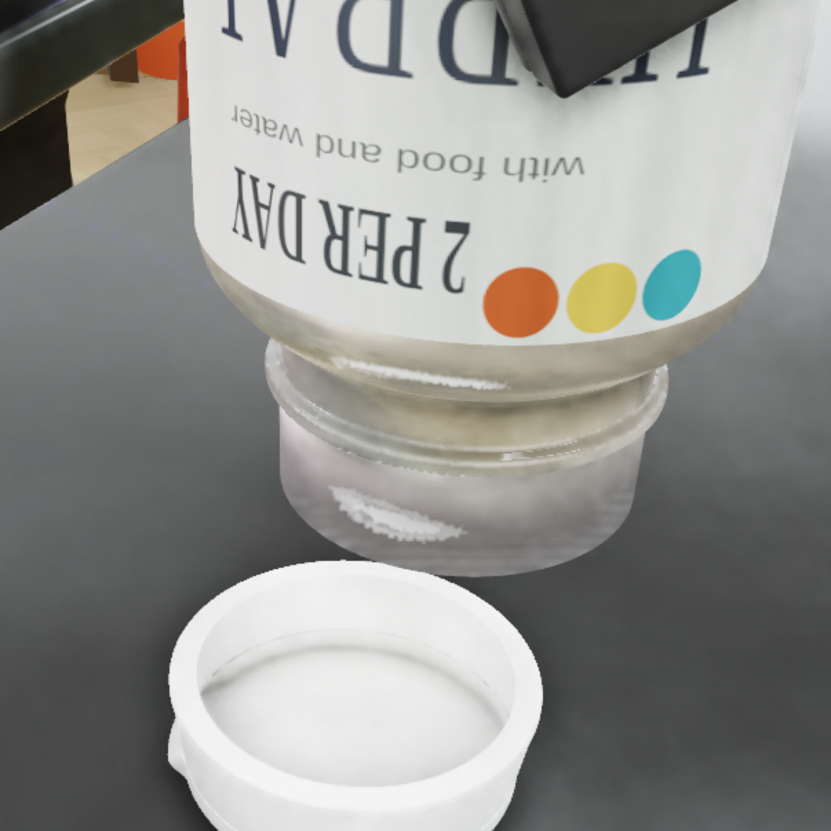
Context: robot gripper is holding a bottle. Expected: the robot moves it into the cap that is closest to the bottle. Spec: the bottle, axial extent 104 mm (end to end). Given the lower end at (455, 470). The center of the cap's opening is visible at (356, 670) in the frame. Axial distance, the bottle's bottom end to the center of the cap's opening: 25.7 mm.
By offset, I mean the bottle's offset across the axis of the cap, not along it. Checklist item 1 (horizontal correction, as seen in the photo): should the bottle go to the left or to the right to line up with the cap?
Left
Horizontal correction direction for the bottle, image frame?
left
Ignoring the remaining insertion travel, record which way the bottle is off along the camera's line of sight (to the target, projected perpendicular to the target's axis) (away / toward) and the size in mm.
Away, 2.3 mm
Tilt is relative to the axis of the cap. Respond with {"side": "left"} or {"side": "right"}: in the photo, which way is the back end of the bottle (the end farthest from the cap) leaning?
{"side": "left"}
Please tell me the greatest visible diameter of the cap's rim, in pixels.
321
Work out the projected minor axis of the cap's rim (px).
213
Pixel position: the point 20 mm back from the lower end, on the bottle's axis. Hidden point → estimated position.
(471, 285)
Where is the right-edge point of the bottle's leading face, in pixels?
(633, 482)
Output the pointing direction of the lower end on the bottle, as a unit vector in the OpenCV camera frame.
[-0.01, 0.81, 0.59]
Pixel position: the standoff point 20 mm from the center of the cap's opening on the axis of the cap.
(367, 522)
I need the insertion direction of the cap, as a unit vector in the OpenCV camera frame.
[-0.04, 0.81, 0.59]
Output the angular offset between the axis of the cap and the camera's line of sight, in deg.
49
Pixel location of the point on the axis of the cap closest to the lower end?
(370, 475)
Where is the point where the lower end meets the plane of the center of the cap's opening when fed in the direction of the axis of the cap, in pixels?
(432, 664)
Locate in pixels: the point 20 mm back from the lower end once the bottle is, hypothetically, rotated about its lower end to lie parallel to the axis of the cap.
(477, 286)
